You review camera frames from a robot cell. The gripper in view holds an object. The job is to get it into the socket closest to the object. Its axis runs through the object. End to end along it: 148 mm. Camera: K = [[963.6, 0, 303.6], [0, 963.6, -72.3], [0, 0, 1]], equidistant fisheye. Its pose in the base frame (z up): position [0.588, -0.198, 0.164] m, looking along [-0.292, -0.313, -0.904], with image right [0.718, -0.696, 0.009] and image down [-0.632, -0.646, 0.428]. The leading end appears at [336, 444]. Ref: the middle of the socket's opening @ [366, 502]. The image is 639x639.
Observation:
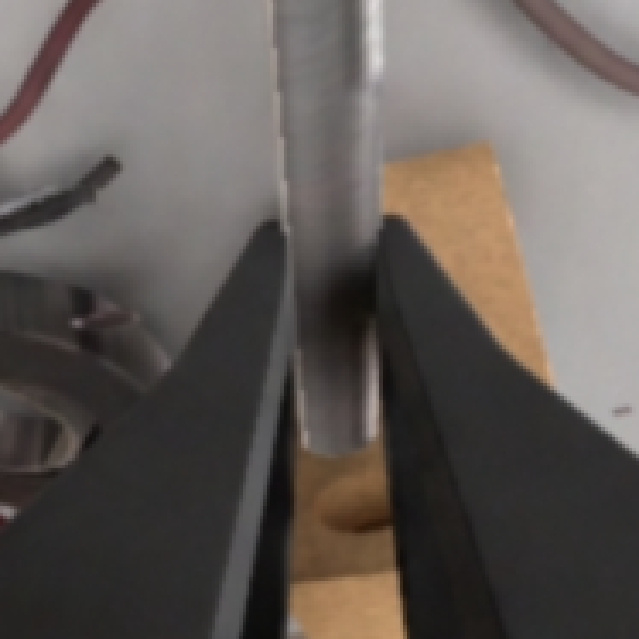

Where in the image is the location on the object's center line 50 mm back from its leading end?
[329, 215]
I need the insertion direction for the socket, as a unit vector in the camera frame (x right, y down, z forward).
[0.24, 0.88, 0.42]
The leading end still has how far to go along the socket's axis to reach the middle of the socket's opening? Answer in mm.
2.7 mm
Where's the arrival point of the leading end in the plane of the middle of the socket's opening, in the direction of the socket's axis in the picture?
[340, 454]
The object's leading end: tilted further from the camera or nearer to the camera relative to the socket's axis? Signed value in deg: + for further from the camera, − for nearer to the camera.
8
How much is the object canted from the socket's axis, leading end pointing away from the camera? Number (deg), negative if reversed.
8
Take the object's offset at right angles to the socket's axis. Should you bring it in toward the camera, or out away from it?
In toward the camera
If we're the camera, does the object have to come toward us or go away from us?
toward us
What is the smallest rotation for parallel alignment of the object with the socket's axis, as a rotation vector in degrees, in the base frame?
[-4, 3, 11]
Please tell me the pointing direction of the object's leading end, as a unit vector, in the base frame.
[-0.66, -0.74, -0.09]
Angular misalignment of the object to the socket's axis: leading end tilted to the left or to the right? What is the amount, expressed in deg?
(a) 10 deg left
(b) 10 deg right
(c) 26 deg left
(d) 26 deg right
a
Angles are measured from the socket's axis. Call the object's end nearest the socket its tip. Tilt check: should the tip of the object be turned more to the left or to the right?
right
